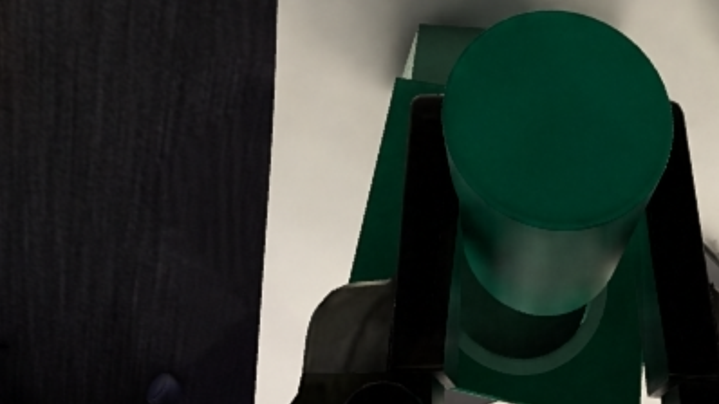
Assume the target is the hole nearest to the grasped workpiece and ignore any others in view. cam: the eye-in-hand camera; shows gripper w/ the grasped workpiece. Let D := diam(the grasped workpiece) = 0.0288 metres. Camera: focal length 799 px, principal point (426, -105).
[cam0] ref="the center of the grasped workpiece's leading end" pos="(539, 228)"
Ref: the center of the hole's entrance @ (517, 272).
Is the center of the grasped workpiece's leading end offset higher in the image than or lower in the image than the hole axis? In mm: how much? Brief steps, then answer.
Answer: Leading end at (539, 228), hole at (517, 272)
Gap along the axis ≈ 29.3 mm
Pushed straight in, it lands at (536, 255)
Its miss has a component of 16.6 px up in the image
Scale that way ≈ 5.11 px/mm
Offset = 16.6 / 5.11 = 3.2 mm
Final answer: higher, 3.2 mm

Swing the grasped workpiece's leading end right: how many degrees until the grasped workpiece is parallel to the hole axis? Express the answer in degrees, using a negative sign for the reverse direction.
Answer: 1

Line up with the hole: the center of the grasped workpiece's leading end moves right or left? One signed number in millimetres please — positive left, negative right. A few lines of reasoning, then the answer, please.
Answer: Leading end at (539, 228), hole at (517, 272)
Gap along the axis ≈ 29.3 mm
Pushed straight in, it lands at (536, 255)
Its miss has a component of 19.9 px right
Scale that way ≈ 4.71 px/mm
Offset = 19.9 / 4.71 = 4.2 mm
Final answer: 4.2

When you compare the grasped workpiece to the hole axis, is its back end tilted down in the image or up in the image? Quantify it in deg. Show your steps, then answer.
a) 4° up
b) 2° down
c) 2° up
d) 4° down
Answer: Leading end at (539, 228)
50 mm back along its center line: (552, 131)
If it were straight, that would be at (549, 155)
The difference has a component of 24.7 px up in the image
At about 7.63 px/mm, that's 24.7 / 7.63 = 3.2 mm
Its back end leans asin(3.2 / 50) = 4° that way, so its leading end points down in the image
Final answer: a
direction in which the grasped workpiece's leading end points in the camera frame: [0.08, 0.60, 0.80]
